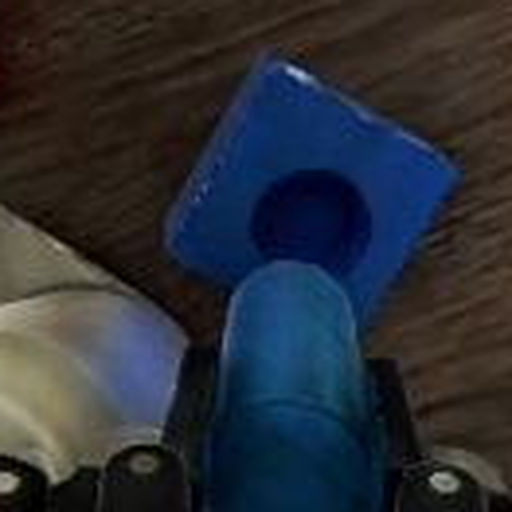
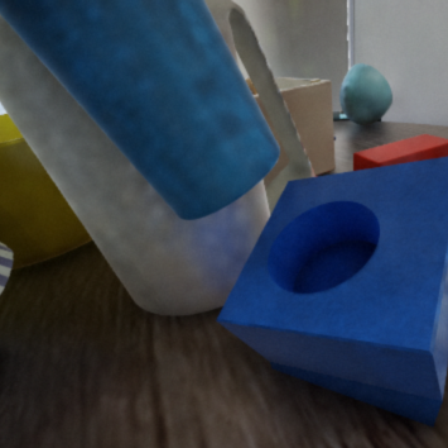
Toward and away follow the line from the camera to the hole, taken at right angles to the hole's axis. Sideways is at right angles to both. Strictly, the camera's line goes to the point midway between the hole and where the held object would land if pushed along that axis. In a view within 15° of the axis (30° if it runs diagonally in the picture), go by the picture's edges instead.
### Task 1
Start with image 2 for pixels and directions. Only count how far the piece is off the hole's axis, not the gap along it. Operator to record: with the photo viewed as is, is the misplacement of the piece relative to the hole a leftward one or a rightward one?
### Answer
Leftward
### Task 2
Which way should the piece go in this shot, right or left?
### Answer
It should go right.
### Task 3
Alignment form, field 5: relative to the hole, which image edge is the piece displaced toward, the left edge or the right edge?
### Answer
Left edge
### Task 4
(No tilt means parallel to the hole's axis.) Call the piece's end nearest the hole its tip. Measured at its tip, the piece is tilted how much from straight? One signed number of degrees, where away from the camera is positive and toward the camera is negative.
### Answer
-8°
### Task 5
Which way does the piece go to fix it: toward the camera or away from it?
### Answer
Toward the camera, 11.4 mm.
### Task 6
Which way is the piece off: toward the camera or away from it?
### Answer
Away from the camera, 11.4 mm.
